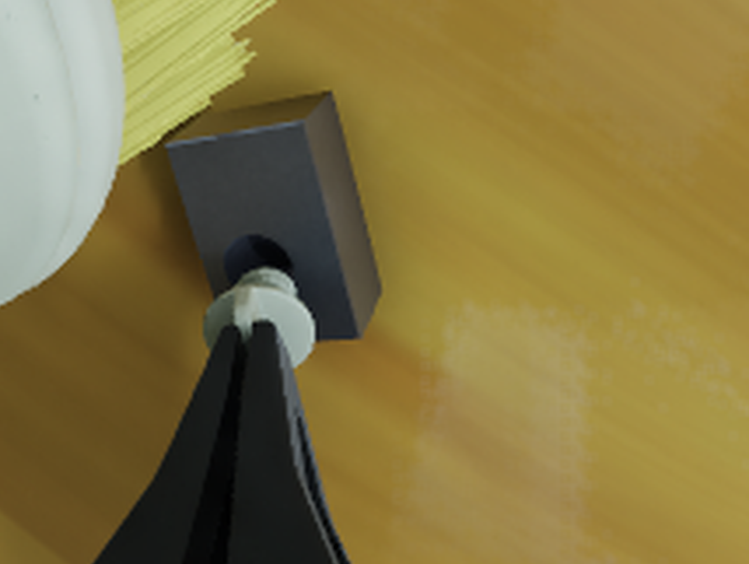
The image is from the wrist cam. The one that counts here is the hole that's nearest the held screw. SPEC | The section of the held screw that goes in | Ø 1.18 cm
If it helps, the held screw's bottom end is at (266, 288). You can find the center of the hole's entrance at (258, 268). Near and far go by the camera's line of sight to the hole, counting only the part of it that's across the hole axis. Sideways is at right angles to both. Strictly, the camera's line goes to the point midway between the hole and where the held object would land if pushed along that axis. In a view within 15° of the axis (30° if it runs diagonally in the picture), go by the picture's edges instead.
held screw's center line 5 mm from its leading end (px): (264, 302)
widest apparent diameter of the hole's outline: 75 px
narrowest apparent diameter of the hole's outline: 61 px
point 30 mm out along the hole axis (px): (195, 350)
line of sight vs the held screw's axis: 33°
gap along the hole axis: 1.6 mm
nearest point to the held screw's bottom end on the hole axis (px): (255, 272)
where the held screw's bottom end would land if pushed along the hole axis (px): (269, 285)
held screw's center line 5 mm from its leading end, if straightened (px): (258, 301)

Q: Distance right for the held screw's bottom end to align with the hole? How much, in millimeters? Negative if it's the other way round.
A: -3.8

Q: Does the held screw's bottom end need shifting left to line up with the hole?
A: yes

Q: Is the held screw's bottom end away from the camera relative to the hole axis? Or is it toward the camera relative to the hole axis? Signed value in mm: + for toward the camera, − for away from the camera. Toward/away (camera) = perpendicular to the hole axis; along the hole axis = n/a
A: -1.7

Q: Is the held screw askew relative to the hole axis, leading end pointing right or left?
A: left
